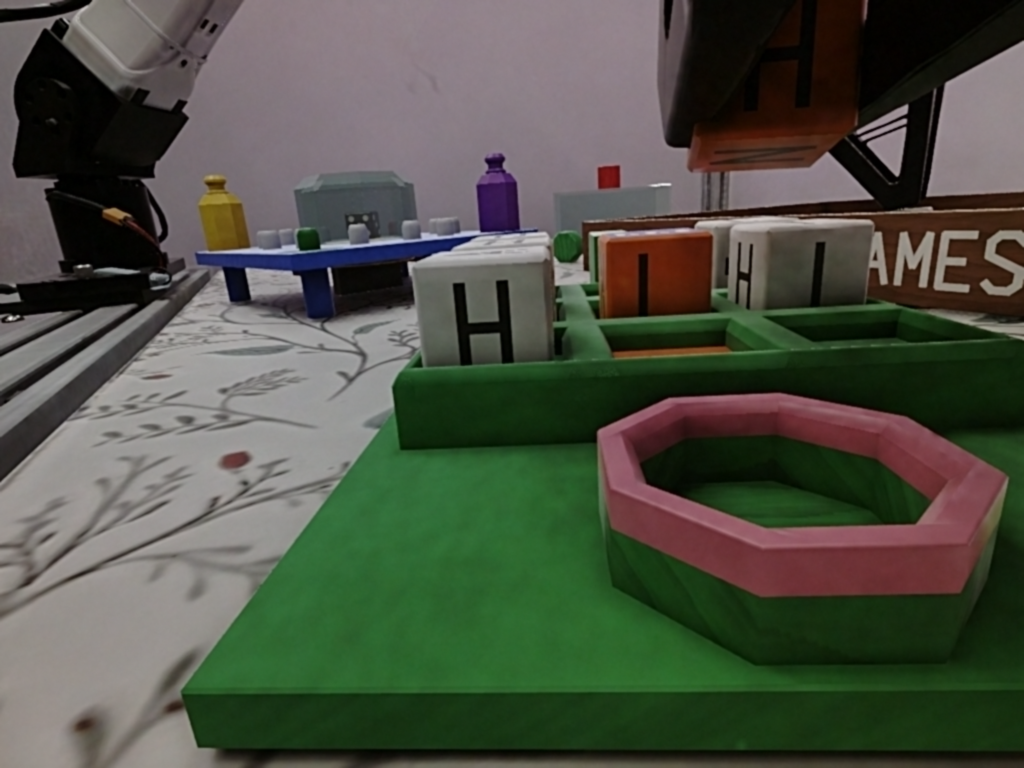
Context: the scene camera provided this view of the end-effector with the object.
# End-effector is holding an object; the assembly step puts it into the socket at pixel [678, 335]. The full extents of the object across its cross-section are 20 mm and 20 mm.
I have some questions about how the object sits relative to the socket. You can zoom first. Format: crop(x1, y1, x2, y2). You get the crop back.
crop(484, 0, 1024, 540)
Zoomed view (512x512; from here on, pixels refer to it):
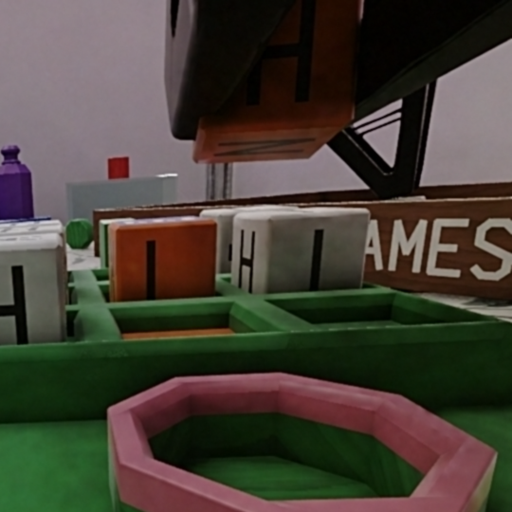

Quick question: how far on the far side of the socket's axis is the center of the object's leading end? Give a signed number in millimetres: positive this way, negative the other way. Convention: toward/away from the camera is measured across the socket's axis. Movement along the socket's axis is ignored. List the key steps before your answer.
Leading end at (261, 147), socket at (184, 318)
Gap along the axis ≈ 26.4 mm
Pushed straight in, it lands at (252, 313)
Its miss has a component of 5.4 px to the far side
Scale that way ≈ 1.27 px/mm
Offset = 5.4 / 1.27 = 4.3 mm
Answer: 4.3

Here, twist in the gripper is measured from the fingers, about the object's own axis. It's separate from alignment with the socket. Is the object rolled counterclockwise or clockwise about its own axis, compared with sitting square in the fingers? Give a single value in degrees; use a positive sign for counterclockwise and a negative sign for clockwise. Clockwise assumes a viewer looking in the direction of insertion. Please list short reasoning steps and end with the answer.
Across its leading end, its midline runs from (194, 151) to (332, 144)
Square in the fingers, that would run from (197, 147) to (326, 147)
So it's rolled about 12° clockwise
Answer: -12

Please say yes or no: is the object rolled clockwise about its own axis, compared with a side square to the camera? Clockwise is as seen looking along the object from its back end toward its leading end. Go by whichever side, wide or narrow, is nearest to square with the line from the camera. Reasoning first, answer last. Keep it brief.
Across its leading end, its midline runs from (194, 151) to (332, 144)
Square to the camera, that would run from (195, 153) to (334, 141)
So it's rolled about 9° counterclockwise
Answer: No

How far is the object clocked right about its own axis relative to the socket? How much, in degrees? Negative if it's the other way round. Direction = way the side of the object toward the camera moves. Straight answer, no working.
-10

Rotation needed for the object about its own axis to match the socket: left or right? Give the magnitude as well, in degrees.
10 degrees right

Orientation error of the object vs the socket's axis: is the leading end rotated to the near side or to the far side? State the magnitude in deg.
11 degrees to the near side

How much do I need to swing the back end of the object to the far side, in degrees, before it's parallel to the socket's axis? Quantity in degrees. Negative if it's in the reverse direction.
-11

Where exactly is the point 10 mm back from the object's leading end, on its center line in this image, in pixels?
(265, 80)

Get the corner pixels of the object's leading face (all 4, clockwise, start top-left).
(199, 132), (355, 123), (313, 160), (191, 165)

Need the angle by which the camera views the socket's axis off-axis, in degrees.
77

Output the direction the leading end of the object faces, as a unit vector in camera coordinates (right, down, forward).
[-0.01, 0.99, 0.13]
